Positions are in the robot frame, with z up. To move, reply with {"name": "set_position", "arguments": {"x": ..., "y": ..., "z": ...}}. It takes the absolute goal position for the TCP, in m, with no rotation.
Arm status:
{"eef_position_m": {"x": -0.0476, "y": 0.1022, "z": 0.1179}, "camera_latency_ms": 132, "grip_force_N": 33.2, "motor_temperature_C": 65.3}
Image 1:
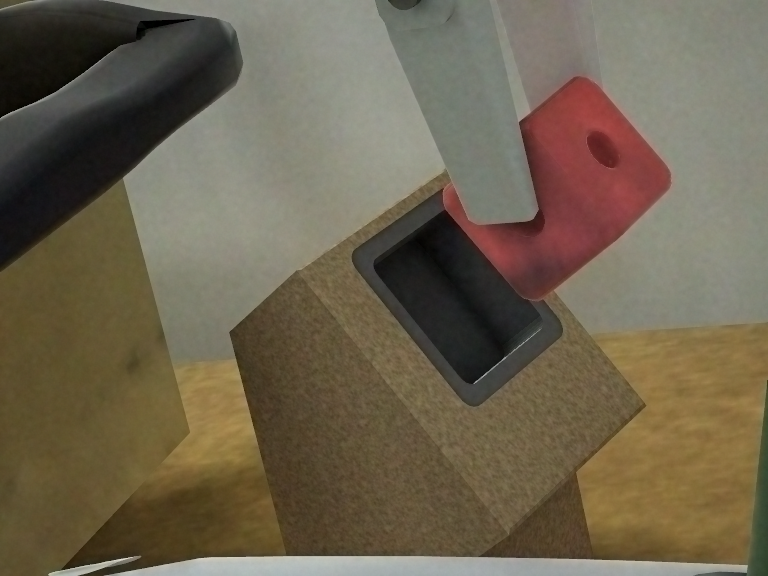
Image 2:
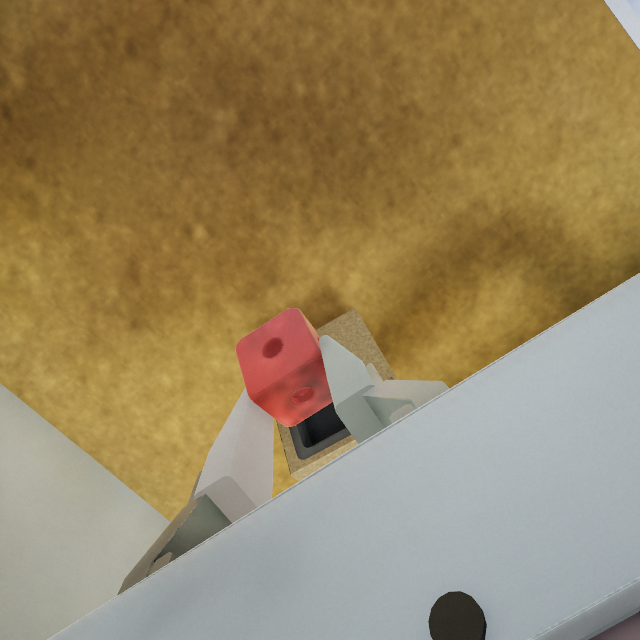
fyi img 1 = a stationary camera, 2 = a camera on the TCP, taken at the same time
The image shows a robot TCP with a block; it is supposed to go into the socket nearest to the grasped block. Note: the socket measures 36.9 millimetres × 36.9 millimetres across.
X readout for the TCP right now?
-0.0476 m
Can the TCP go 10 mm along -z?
{"name": "set_position", "arguments": {"x": -0.0476, "y": 0.1022, "z": 0.1079}}
